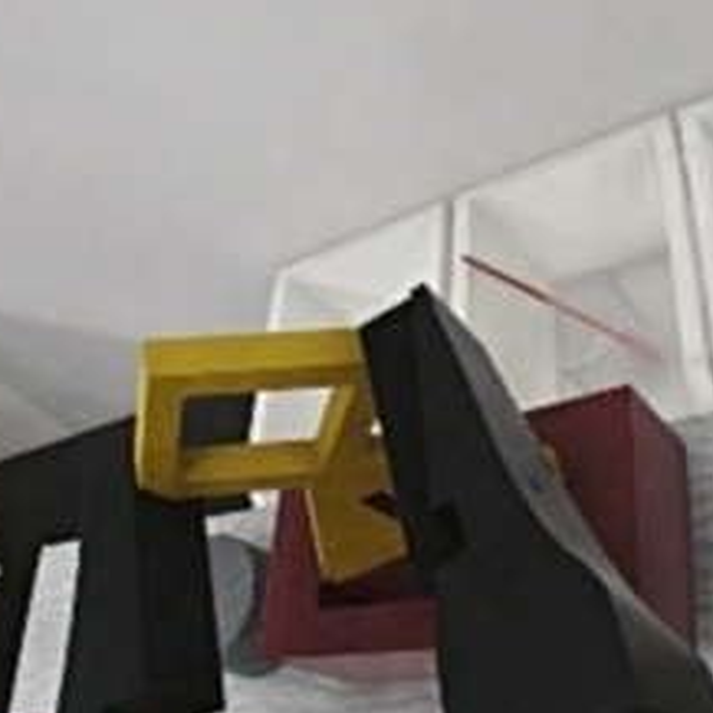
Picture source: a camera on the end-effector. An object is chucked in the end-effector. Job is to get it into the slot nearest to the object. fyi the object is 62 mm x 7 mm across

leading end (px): (444, 522)
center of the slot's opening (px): (415, 584)
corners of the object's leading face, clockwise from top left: (334, 557), (555, 454), (566, 481), (340, 583)
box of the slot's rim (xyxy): [315, 552, 532, 610]
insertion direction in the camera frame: [0.66, 0.41, 0.64]
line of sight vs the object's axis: 29°
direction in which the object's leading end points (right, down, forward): [0.55, 0.36, 0.75]
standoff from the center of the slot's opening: 4.6 mm
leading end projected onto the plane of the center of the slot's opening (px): (455, 528)
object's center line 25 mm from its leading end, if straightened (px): (379, 488)
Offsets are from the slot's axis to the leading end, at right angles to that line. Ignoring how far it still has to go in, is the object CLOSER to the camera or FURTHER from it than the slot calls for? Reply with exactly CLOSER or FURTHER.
CLOSER
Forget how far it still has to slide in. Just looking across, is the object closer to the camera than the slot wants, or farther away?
closer
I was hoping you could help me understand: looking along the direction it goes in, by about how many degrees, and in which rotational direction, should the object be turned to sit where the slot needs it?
17° clockwise
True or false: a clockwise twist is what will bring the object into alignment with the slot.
True
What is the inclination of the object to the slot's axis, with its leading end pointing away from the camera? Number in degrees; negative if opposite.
9
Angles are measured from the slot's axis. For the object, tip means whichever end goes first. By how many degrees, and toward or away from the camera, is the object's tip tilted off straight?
9 degrees, away from the camera.
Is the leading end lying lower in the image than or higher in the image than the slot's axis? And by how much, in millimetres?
16.0 mm higher
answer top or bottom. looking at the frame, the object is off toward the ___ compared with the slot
top
